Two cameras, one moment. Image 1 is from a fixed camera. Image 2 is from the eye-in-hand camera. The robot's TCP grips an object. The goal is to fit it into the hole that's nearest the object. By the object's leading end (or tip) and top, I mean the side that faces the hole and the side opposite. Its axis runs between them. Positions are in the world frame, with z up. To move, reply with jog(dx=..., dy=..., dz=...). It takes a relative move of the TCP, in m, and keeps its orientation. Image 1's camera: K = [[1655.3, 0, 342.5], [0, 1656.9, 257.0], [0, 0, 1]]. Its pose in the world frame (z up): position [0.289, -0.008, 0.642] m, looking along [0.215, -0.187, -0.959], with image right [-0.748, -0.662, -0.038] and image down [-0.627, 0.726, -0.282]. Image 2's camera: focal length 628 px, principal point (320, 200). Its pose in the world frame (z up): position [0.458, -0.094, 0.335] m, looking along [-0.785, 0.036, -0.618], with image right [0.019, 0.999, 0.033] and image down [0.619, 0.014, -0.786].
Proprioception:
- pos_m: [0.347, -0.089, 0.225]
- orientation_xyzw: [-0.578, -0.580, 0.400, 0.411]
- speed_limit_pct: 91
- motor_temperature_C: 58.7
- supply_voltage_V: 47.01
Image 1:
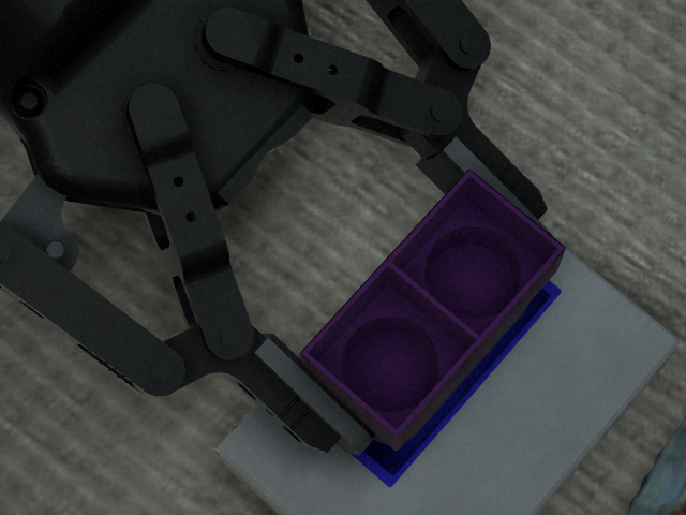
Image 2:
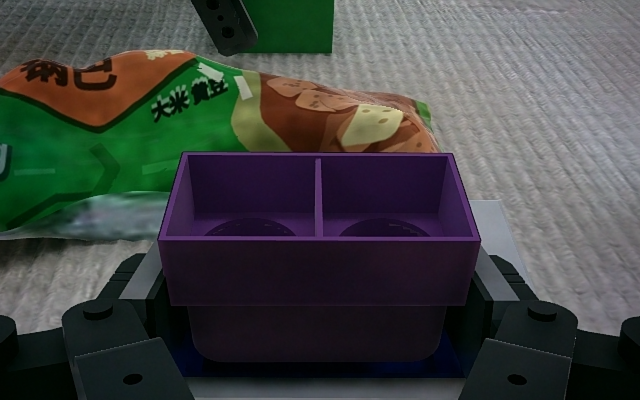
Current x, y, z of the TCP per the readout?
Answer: [0.347, -0.089, 0.225]

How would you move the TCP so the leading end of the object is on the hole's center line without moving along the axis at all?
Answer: jog(dx=0.000, dy=0.002, dz=0.000)
